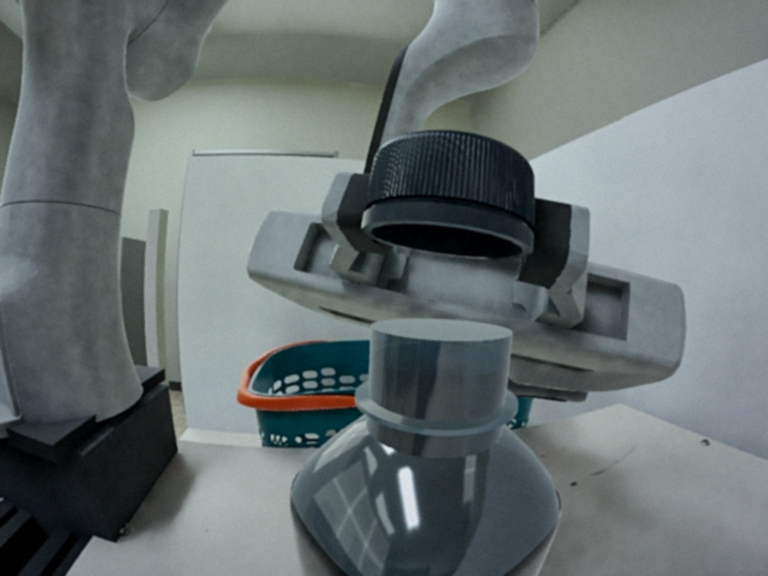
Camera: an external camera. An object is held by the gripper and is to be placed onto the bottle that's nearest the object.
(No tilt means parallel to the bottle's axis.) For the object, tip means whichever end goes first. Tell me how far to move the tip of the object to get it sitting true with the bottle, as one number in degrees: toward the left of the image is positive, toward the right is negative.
-5°

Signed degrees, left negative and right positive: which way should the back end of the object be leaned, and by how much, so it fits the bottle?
-5°

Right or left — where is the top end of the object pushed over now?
It is pushed over to the right.

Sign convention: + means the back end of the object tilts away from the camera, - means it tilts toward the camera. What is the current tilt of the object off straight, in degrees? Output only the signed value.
+3
